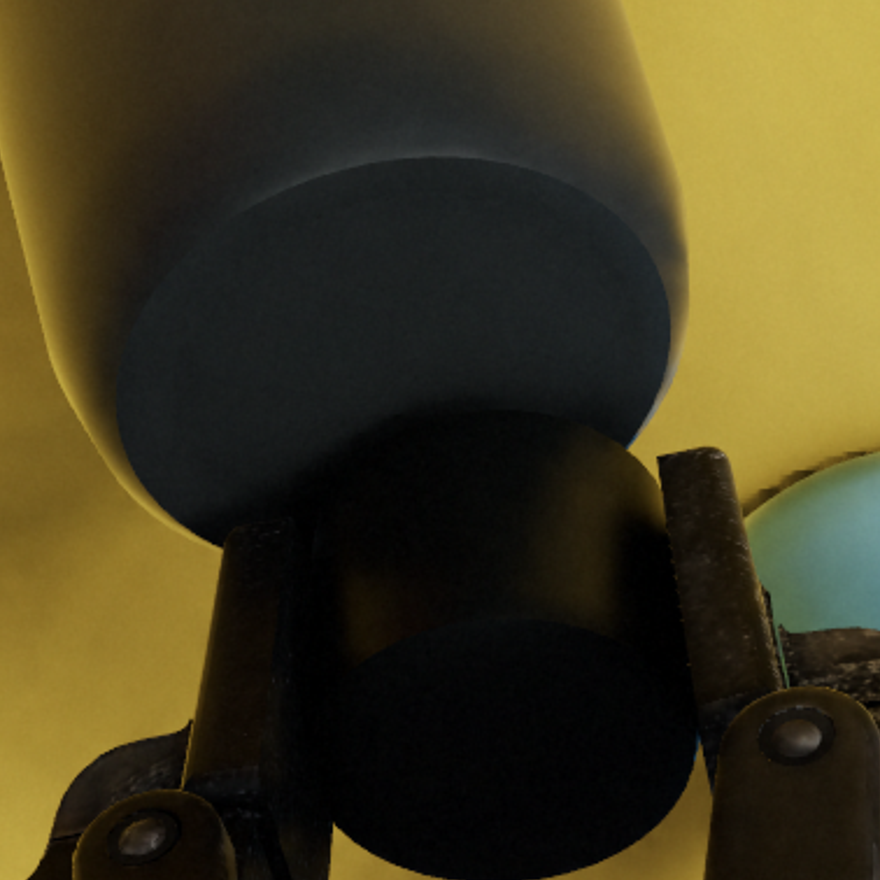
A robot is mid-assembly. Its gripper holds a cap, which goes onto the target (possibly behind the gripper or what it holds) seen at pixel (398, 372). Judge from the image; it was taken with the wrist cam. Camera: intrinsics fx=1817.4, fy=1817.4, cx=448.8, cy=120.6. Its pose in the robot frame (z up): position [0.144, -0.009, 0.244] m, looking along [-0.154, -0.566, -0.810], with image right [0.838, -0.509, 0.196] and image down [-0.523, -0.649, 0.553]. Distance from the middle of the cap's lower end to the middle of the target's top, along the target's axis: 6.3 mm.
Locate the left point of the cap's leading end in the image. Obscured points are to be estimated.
(317,578)

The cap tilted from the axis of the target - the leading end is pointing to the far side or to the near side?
far side

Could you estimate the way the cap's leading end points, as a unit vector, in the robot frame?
[0.12, -0.14, -0.98]

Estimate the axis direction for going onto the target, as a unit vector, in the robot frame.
[0.00, 0.00, -1.00]

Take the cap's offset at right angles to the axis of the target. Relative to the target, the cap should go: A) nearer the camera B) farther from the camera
A

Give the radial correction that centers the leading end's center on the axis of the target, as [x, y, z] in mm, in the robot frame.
[3.2, 21.9, 0.0]

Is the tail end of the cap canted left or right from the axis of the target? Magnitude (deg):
left, 9 deg

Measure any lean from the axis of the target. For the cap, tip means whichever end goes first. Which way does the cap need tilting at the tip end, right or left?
Left

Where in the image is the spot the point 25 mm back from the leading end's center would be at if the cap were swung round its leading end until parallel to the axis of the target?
(551,749)

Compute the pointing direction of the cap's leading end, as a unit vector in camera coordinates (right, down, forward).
[-0.02, -0.51, 0.86]

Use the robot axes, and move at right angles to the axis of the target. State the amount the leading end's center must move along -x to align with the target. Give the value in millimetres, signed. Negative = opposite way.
-3.2

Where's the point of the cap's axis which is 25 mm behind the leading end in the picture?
(505,743)

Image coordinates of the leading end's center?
(493,548)

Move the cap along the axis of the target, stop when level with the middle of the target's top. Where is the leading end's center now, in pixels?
(481,504)

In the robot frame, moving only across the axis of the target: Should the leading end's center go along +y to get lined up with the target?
yes

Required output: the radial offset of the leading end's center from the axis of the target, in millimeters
22.1 mm
